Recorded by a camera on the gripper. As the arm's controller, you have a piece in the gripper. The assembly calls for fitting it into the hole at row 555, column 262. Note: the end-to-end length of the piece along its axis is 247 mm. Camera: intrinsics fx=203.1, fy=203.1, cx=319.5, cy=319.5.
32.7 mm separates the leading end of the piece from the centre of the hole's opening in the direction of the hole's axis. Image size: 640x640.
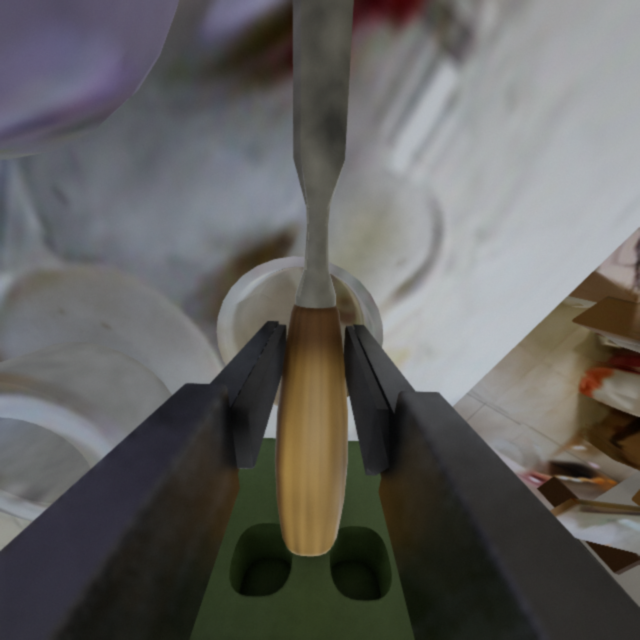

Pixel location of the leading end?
(309, 529)
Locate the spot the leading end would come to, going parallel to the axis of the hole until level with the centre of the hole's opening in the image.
(309, 568)
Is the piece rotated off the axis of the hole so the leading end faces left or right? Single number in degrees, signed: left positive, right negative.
1.1
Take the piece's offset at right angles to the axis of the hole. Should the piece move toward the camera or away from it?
away
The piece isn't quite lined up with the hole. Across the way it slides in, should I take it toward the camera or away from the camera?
away
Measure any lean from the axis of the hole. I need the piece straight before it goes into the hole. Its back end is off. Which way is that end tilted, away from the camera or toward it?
Away from the camera.
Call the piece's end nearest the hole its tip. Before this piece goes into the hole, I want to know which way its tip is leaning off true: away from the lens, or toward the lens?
Toward the lens
